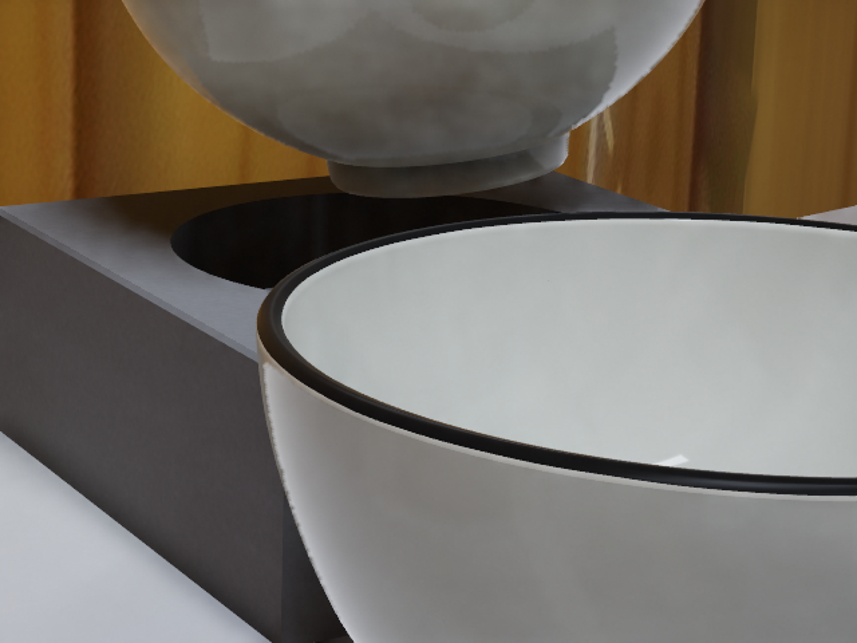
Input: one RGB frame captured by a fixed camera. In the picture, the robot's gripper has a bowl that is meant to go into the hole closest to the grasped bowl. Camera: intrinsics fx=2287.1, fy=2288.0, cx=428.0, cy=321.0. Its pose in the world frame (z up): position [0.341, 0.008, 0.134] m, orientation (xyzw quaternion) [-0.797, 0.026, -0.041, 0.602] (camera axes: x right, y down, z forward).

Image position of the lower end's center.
[449, 170]
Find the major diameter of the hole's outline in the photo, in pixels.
463 px
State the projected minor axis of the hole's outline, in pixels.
112 px
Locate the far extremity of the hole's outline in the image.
[407, 192]
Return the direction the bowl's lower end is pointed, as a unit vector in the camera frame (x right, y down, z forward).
[0.11, 0.96, 0.27]
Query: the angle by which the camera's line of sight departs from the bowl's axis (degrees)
78 degrees
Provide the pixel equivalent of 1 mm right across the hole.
5.9
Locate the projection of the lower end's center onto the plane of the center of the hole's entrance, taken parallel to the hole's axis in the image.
[447, 235]
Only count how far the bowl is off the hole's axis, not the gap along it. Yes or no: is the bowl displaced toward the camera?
No
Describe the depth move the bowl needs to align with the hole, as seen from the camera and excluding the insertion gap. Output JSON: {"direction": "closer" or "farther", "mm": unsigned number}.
{"direction": "closer", "mm": 7}
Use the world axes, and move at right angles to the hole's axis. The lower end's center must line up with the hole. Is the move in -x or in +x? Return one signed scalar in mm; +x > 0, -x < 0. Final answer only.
-8
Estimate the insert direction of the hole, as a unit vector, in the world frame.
[0.00, 0.00, -1.00]
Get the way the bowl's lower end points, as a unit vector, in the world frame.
[0.14, -0.01, -0.99]
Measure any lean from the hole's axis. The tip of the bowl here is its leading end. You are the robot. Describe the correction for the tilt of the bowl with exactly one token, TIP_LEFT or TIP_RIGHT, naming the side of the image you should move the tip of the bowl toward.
TIP_LEFT
